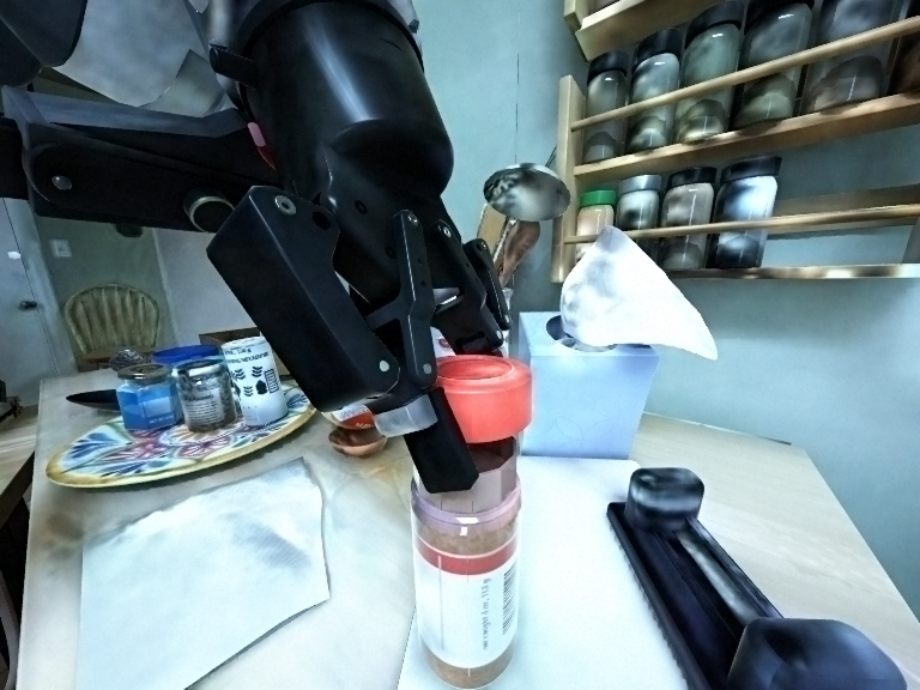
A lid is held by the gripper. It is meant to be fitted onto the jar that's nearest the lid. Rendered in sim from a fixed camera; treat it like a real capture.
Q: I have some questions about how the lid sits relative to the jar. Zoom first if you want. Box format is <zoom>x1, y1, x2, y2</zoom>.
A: <zoom>370, 310, 600, 540</zoom>
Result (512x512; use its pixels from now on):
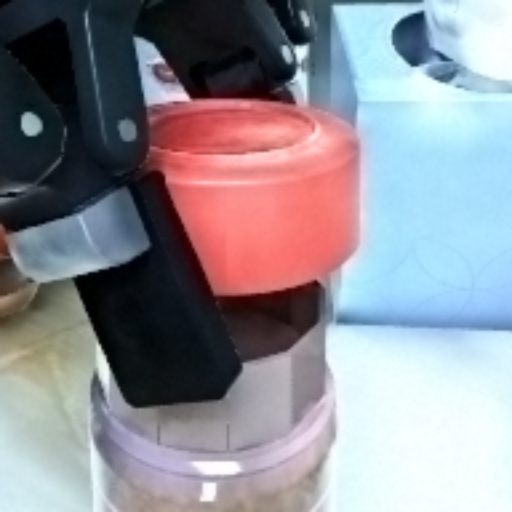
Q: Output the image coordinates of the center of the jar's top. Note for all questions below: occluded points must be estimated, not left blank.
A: (211, 296)
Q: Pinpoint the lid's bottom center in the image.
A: (222, 223)
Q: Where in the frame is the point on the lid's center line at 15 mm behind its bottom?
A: (221, 153)
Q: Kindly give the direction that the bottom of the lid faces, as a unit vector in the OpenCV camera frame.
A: [0.01, 0.98, 0.22]
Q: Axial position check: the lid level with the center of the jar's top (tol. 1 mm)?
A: No
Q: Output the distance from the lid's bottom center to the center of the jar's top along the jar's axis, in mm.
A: 16.6
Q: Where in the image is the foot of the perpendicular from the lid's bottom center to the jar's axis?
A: (210, 223)
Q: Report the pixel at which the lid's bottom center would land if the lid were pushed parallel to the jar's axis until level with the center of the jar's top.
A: (222, 296)
